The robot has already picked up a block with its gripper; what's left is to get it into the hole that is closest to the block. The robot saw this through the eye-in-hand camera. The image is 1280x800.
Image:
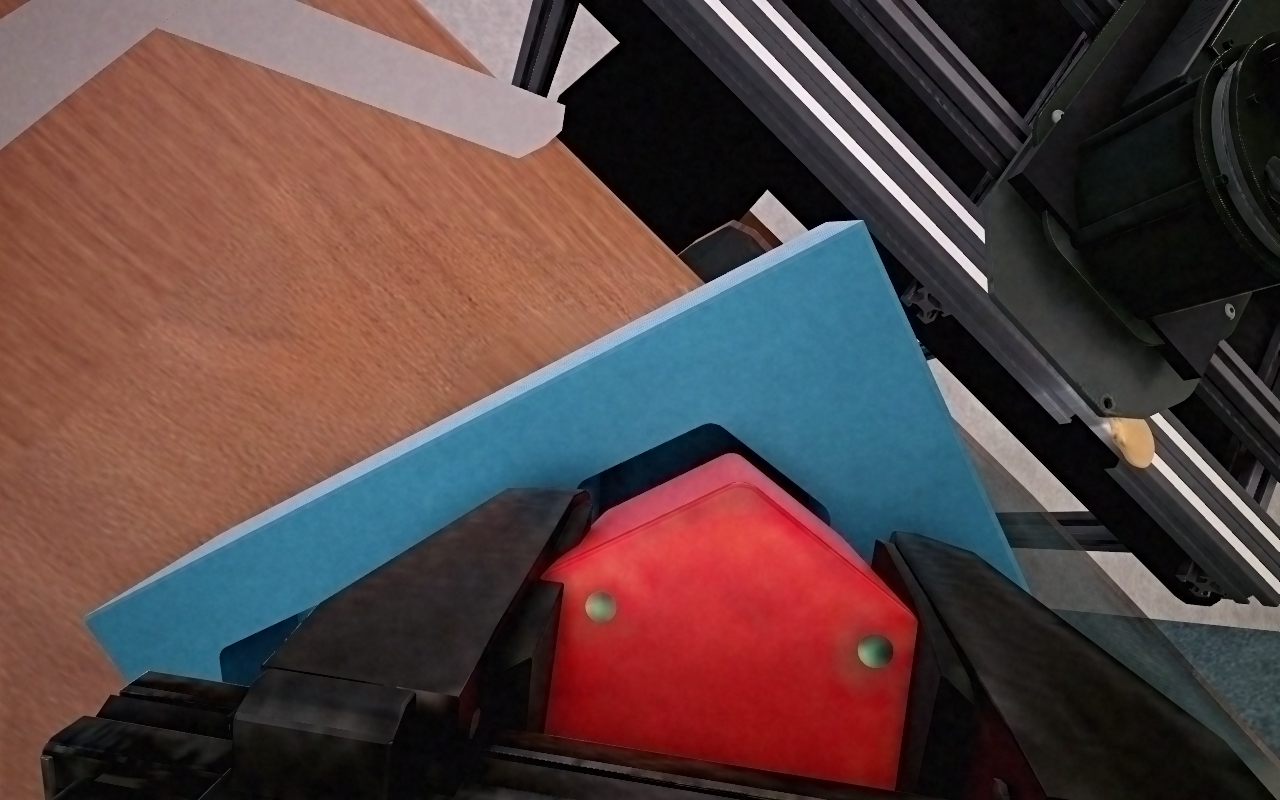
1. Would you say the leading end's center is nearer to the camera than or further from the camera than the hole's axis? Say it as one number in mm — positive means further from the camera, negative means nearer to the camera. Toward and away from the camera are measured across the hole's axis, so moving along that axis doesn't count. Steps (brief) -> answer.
Leading end at [718, 596], hole at [699, 563]
Gap along the axis ≈ 6.1 mm
Pushed straight in, it lands at [719, 577]
Its miss has a component of 12.5 px further from the camera
Scale that way ≈ 5.56 px/mm
Offset = 12.5 / 5.56 = 2.2 mm
So: 2.2

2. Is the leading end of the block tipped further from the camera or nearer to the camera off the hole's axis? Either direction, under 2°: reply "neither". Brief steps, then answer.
If it were straight, the block would be seen about 30° from end-on
It's seen about 16° from end-on
Its rear end leans 30 - 16 = 14° nearer to the camera, so its leading end points further from the camera
So: further

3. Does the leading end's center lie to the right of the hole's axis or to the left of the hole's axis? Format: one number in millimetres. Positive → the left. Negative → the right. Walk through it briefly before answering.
Leading end at [718, 596], hole at [699, 563]
Gap along the axis ≈ 6.1 mm
Pushed straight in, it lands at [719, 577]
Its miss has a component of 20.7 px to the right
Scale that way ≈ 6.16 px/mm
Offset = 20.7 / 6.16 = 3.4 mm
So: -3.4
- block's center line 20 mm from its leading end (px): [719, 641]
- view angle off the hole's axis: 27°
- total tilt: 14°
